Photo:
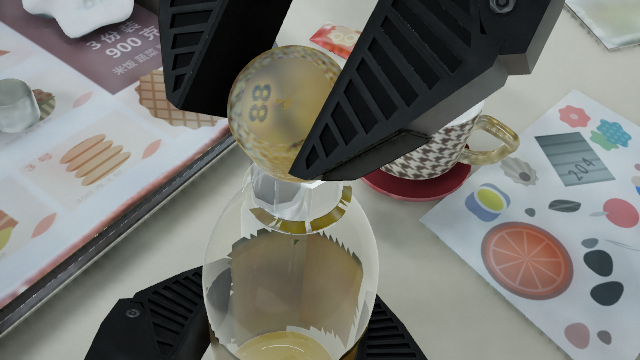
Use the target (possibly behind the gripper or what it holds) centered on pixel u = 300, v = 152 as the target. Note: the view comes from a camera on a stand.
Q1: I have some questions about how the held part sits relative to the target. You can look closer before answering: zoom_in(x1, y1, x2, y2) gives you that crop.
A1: zoom_in(210, 40, 390, 220)
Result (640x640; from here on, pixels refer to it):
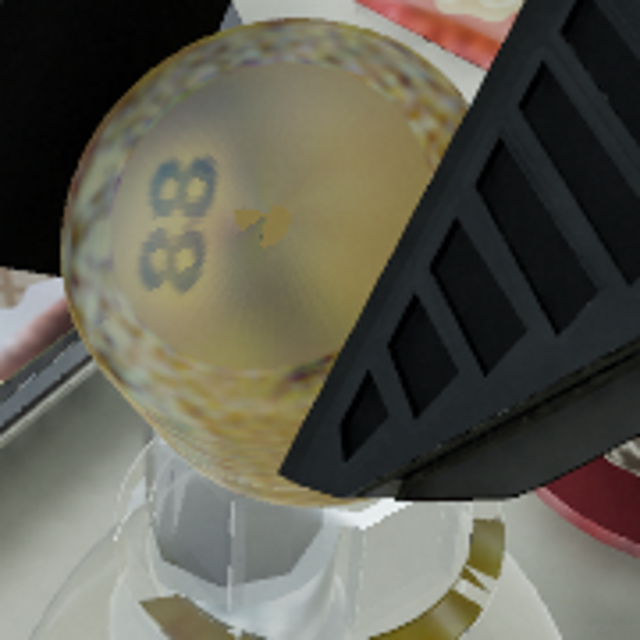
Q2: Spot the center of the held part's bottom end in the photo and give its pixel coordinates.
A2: (330,306)
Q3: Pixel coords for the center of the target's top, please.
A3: (320,399)
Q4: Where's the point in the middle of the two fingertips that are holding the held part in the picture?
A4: (183,363)
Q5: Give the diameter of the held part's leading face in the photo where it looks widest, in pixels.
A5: 423 px
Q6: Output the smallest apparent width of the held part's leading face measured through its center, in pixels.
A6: 381 px
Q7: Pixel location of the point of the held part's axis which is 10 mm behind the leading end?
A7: (294,253)
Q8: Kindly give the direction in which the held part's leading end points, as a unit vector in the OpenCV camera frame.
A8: [0.21, 0.28, 0.94]
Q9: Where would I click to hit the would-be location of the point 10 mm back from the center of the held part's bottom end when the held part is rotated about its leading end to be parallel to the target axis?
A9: (338,203)
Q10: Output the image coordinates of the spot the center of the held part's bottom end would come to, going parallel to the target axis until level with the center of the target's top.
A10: (322,396)
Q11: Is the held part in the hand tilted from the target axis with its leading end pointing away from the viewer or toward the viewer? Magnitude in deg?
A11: Away, 24°
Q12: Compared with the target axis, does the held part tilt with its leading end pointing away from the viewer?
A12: Yes
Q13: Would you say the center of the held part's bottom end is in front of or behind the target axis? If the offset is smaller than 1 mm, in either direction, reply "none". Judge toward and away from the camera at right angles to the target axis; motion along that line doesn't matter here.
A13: none
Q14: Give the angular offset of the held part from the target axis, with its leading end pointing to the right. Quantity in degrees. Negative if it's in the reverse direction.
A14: 16
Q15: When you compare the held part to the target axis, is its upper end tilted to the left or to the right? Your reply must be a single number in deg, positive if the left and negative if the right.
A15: 16
